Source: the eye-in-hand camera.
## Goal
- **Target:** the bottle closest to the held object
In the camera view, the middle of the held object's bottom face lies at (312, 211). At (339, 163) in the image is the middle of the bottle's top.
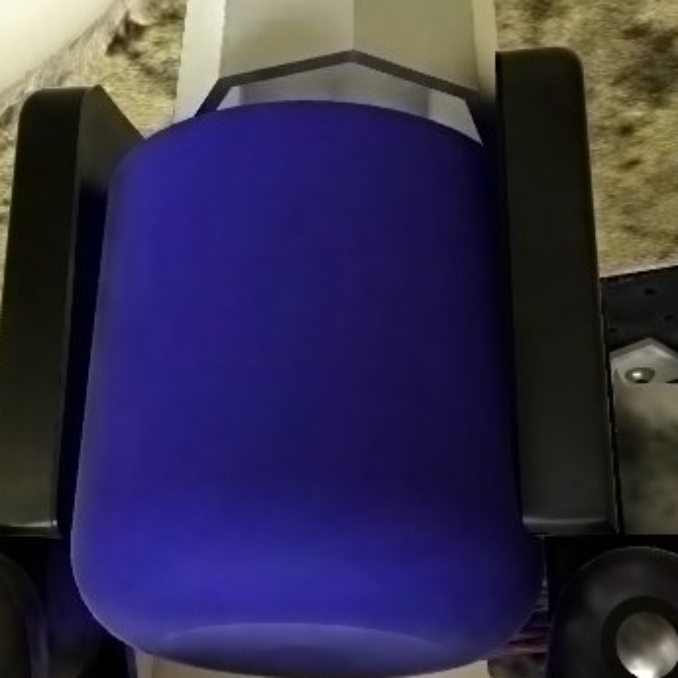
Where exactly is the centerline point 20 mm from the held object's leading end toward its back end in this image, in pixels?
(308, 434)
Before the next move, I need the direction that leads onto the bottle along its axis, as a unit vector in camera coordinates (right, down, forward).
[0.06, -0.76, 0.65]
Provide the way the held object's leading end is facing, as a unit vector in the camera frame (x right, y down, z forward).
[0.04, -0.83, 0.56]
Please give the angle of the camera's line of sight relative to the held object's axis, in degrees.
62.0
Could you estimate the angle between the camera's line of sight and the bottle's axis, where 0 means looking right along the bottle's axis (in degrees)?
53.5
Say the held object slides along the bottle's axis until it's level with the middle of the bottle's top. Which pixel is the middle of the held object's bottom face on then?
(314, 172)
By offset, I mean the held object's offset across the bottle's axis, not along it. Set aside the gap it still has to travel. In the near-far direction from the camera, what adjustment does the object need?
Move it nearer the camera.
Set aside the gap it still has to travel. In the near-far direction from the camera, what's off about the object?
It's too far from the camera.
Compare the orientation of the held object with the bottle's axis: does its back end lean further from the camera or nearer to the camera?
Further
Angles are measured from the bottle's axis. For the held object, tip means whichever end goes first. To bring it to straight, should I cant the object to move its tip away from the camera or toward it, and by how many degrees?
Tip away from the camera, 6.3°
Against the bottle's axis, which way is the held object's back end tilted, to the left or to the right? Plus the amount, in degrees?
0.6° right
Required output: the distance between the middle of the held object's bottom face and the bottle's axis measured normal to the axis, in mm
2.7
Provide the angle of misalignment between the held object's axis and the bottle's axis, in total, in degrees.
6.4
